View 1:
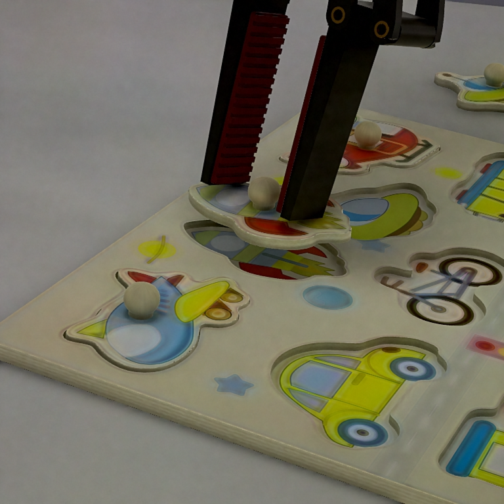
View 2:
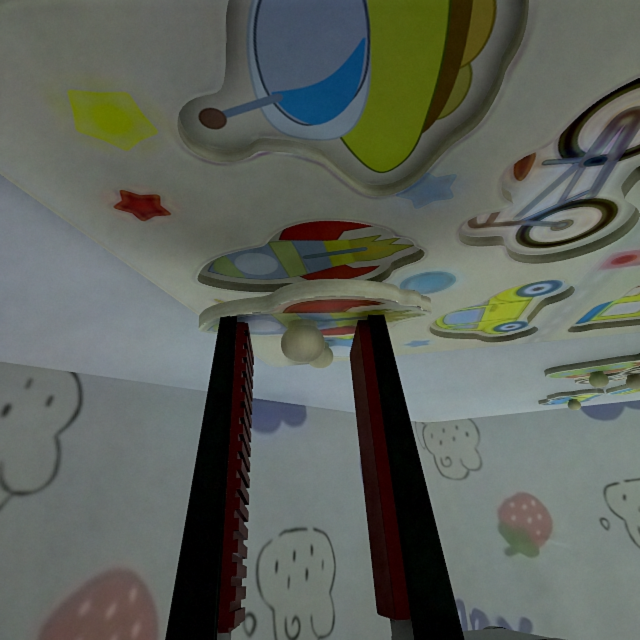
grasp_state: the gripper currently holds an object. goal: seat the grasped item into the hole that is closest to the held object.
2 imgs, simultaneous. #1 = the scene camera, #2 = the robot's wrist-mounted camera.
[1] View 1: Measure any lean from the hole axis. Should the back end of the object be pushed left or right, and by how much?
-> Right, 3°
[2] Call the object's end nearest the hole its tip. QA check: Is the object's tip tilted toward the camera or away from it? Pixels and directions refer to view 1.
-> The tip is tilted 4° away from the camera.
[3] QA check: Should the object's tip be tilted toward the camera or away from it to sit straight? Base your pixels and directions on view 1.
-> The tip should be tilted 4° toward the camera.
